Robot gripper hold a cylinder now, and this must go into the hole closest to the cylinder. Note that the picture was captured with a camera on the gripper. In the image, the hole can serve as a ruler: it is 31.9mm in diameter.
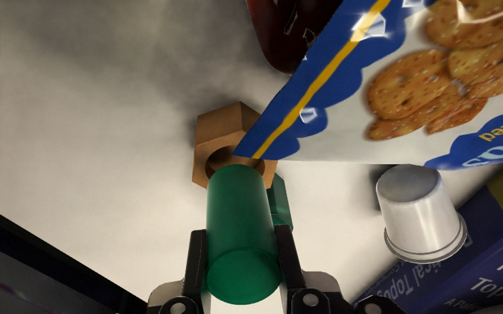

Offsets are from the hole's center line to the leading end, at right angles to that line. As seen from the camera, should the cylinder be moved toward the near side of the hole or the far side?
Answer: near

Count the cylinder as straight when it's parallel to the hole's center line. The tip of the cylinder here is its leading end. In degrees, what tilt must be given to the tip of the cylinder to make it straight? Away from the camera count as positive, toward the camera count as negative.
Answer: -13°

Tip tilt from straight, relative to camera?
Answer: 13° away from the camera.
